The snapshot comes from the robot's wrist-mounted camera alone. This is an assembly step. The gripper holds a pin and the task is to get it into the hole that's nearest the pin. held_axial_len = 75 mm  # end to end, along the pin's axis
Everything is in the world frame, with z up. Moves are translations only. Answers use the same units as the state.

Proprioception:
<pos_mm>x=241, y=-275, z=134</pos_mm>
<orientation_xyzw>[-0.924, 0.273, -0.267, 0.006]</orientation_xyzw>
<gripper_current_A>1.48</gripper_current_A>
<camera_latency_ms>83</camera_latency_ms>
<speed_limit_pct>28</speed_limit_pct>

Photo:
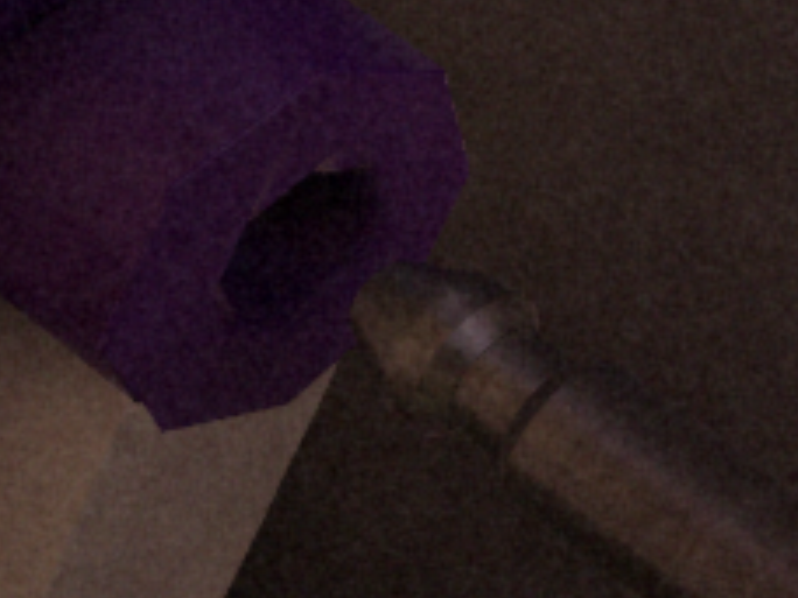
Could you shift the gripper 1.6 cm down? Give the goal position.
x=241, y=-275, z=118
